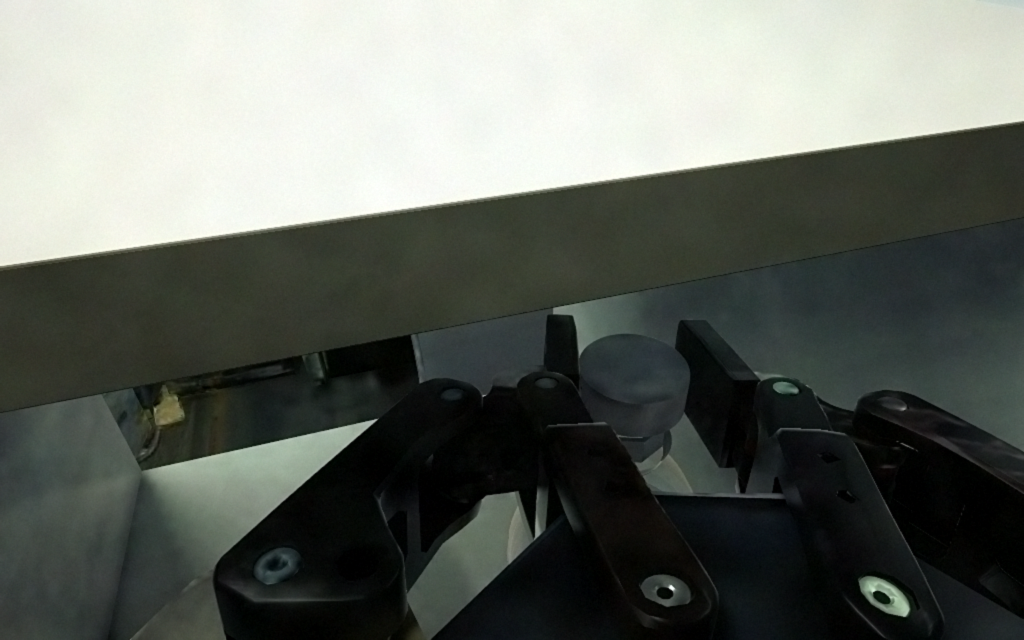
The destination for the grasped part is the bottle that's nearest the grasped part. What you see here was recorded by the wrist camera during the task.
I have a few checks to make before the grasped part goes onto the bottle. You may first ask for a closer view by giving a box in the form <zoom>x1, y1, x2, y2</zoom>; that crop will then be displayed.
<zoom>540, 310, 730, 500</zoom>
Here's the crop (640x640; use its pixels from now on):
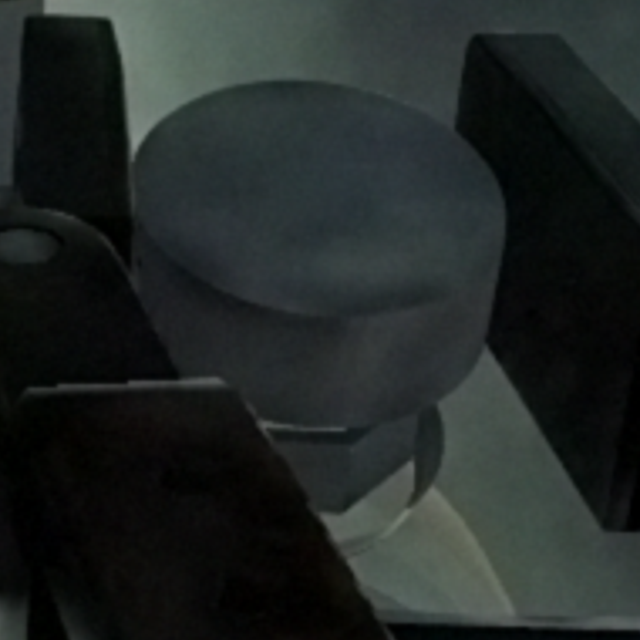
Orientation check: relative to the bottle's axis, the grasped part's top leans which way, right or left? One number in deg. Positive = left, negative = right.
-0.3
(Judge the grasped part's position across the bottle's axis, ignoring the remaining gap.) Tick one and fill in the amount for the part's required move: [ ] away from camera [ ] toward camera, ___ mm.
Away from camera, 4.1 mm
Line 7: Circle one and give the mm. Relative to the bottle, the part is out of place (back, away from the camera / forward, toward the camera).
Forward, toward the camera, 4.1 mm
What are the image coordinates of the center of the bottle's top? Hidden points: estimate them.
(284, 347)
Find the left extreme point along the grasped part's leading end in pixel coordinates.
(121, 272)
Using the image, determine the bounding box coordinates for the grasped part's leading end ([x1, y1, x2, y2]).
[119, 185, 485, 431]
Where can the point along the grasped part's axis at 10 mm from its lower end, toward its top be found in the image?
(314, 198)
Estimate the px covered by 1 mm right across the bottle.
12.6
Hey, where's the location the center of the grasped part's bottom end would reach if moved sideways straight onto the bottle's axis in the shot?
(295, 263)
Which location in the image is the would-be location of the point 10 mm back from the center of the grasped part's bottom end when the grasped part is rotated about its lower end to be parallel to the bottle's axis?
(314, 199)
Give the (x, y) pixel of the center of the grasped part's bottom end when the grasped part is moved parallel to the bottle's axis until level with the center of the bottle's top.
(289, 384)
